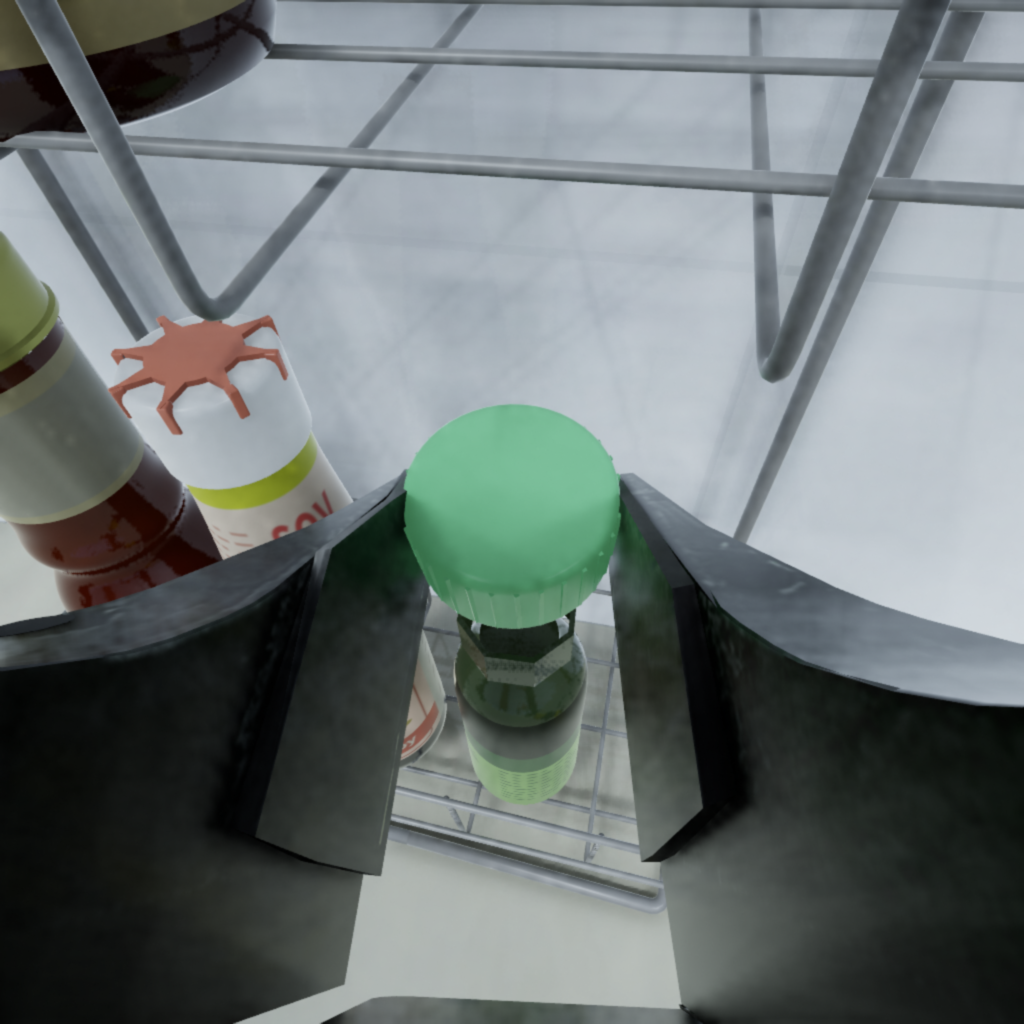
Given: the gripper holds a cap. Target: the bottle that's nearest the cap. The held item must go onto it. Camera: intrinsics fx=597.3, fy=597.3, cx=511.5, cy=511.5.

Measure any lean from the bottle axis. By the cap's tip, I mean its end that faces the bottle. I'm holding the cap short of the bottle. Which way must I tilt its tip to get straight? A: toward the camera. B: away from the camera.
A
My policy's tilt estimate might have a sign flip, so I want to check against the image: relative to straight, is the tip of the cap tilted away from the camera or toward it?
The tip is tilted away from the camera.
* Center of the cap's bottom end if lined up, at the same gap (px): [512, 502]
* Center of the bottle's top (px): [518, 605]
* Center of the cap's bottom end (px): [514, 535]
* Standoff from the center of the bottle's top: 4.15 cm
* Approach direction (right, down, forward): [0.04, 0.61, 0.79]
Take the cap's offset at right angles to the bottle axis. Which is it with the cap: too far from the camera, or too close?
Too close to the camera, 8.1 mm.
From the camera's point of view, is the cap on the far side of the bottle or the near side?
The near side
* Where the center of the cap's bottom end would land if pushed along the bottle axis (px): [520, 635]
